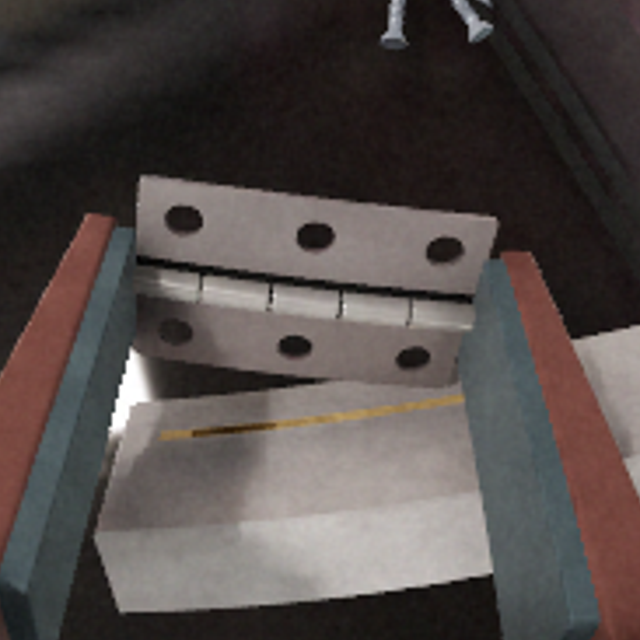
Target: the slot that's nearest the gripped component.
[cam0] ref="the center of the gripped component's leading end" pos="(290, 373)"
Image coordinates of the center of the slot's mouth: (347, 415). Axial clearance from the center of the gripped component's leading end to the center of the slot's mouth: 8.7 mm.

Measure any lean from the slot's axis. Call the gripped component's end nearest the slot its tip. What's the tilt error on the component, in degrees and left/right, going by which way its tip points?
14° left

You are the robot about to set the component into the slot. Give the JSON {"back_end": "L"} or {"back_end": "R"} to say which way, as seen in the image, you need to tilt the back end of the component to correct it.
{"back_end": "L"}

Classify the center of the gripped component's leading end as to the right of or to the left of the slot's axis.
left

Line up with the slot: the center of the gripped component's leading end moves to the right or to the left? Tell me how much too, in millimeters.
7.8 mm right

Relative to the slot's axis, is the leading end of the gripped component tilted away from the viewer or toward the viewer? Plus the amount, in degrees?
15 deg away

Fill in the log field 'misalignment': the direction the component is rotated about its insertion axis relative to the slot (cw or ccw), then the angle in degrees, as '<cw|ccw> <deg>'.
cw 3

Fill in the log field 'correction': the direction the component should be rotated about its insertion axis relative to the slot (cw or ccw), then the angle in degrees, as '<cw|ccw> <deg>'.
ccw 3
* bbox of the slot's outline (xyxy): [190, 387, 505, 437]
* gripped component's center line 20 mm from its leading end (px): (308, 275)
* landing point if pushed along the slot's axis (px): (297, 418)
